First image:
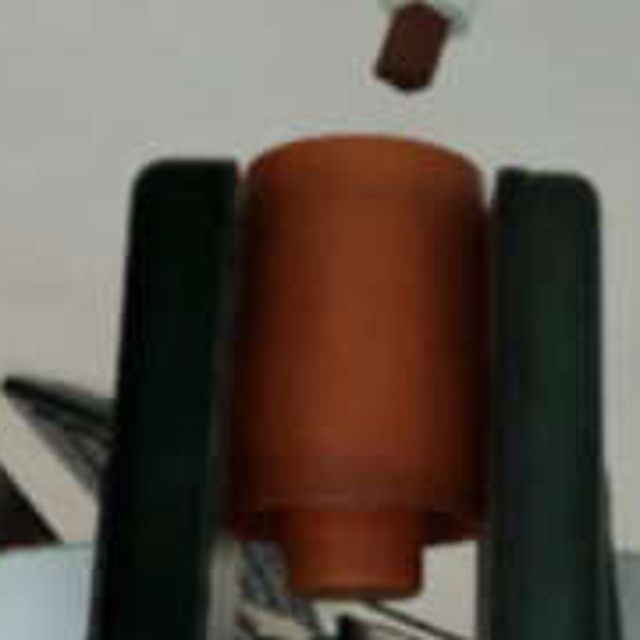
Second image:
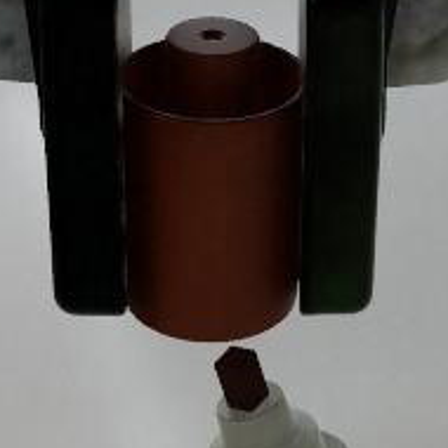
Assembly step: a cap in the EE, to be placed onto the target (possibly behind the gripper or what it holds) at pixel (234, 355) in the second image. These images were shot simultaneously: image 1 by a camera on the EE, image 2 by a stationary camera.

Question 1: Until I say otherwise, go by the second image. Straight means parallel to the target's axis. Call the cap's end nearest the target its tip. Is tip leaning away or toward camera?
away
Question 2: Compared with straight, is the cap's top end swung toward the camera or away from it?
The top end is swung toward the camera.
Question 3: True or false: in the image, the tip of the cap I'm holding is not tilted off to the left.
False
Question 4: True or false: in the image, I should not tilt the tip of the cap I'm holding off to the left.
True
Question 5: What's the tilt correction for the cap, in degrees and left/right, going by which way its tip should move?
16° right
